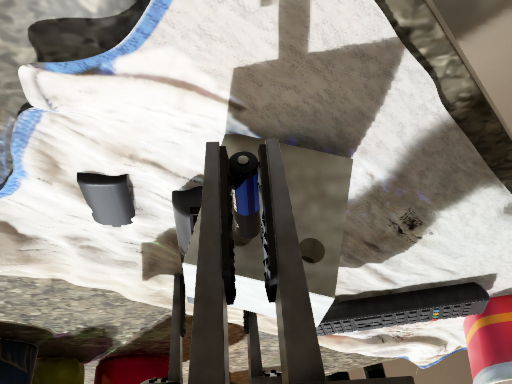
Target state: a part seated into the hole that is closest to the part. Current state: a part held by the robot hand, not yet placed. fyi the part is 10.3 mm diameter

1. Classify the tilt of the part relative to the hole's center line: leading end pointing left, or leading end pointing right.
right

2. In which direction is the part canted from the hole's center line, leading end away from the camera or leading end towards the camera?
towards

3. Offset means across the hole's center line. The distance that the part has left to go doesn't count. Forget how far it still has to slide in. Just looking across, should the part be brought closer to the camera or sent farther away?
farther away
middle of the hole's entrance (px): (239, 233)
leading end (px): (248, 229)
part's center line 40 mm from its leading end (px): (243, 167)
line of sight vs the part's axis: 31 degrees
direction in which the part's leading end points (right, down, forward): [0.03, 0.58, 0.81]
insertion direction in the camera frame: [-0.08, 0.53, 0.84]
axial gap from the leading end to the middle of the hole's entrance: 6.9 mm
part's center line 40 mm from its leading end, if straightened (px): (255, 173)
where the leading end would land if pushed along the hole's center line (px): (247, 236)
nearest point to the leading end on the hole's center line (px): (240, 225)
